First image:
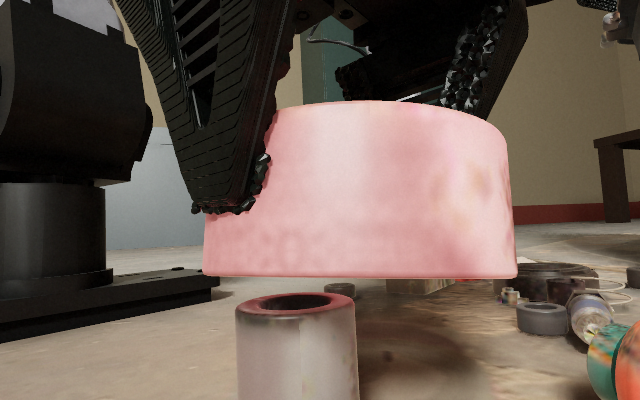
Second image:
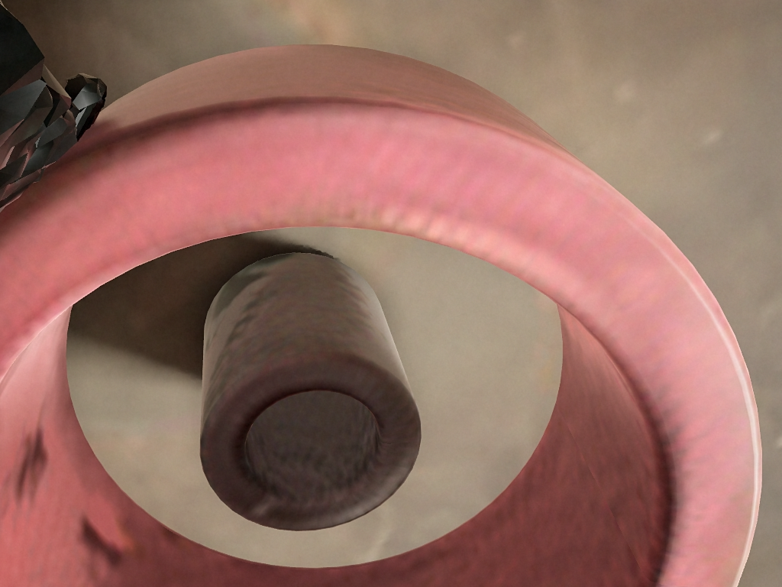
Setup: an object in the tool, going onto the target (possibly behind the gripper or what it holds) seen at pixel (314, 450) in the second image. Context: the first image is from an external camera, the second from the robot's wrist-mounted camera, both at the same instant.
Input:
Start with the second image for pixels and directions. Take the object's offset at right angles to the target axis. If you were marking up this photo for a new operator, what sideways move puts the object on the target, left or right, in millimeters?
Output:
Left, 2 mm
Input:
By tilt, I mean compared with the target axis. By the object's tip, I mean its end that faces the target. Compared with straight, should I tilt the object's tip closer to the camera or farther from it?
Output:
Closer to the camera.
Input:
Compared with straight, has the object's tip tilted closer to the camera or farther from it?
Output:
Farther from the camera.
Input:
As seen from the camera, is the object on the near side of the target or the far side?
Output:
near
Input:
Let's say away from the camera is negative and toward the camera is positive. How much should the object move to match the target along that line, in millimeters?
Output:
-14 mm
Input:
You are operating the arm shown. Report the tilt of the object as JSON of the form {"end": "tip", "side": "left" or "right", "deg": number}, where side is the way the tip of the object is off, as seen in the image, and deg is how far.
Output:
{"end": "tip", "side": "right", "deg": 6}
